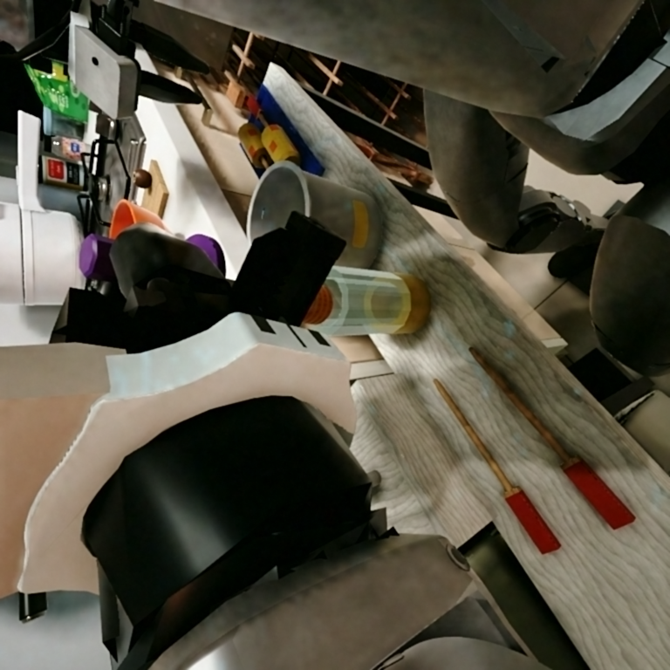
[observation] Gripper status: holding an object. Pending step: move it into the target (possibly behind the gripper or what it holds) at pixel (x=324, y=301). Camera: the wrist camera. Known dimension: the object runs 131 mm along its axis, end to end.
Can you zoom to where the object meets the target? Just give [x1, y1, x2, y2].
[280, 260, 380, 360]
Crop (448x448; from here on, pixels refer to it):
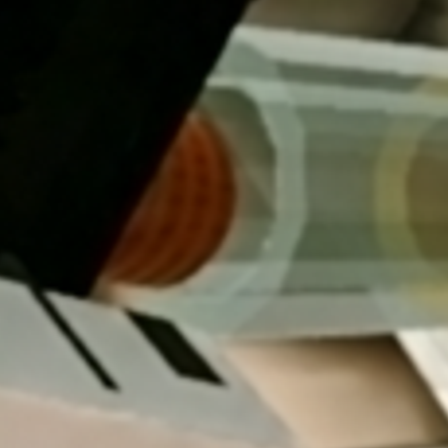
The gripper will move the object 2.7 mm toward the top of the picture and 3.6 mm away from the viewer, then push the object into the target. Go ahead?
No. Swing the object's tail end 7° toward the bottom of the picture and 10° away from the viewer, pivoting on its leading end. Then make that move, and slide it straight in.
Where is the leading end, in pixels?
(179,203)
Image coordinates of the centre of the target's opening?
(197,185)
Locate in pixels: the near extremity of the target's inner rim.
(277,186)
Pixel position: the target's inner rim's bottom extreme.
(194,303)
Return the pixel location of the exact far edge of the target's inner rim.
(125,183)
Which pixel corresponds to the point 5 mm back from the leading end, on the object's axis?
(156,198)
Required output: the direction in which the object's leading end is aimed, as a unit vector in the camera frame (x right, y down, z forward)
[0.61, 0.07, 0.79]
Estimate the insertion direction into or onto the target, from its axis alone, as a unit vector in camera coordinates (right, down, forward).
[0.75, -0.04, 0.66]
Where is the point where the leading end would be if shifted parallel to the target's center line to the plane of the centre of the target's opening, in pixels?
(213,203)
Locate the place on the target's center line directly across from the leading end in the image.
(163,183)
